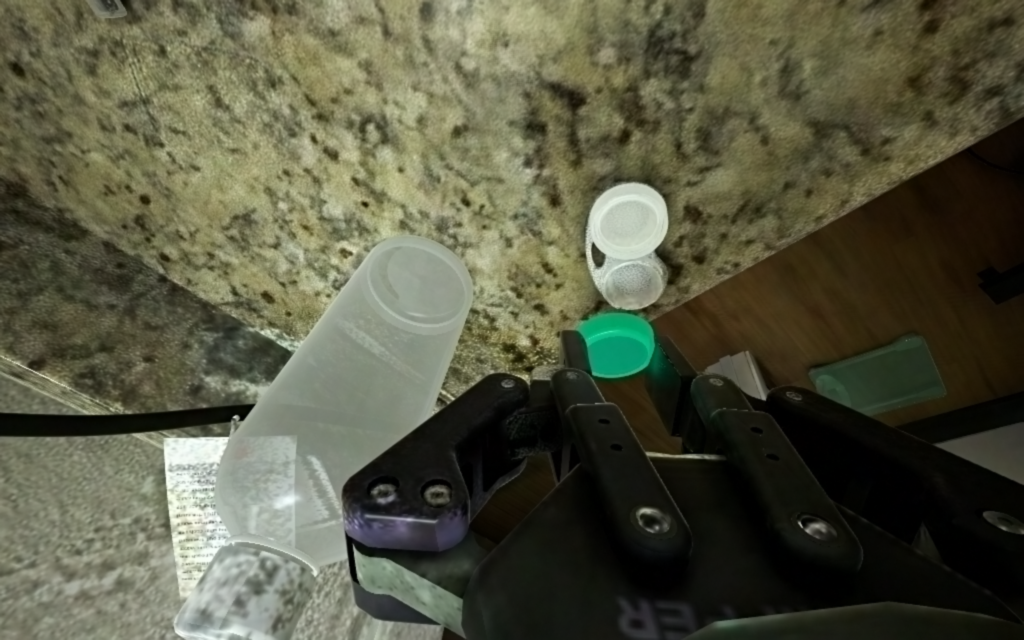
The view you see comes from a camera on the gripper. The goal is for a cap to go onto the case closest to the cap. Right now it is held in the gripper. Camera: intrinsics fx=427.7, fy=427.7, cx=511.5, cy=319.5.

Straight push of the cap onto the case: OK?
No. Tilt the cap's back end 4° left and 8° to the near side, pivoting on its leading end. Move the cap 10 mm right and 4 mm to the far side. Then push it straight on.

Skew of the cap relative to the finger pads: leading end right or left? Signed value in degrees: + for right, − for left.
0
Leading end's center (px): [612, 339]
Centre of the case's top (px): [632, 287]
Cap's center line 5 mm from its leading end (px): [613, 349]
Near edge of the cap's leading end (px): [609, 312]
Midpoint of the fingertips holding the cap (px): [611, 353]
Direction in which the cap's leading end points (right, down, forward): [0.05, -0.75, 0.66]
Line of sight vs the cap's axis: 51°
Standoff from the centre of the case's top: 37 mm
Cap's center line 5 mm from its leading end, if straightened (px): [612, 348]
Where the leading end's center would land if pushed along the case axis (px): [609, 282]
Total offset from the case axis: 11 mm
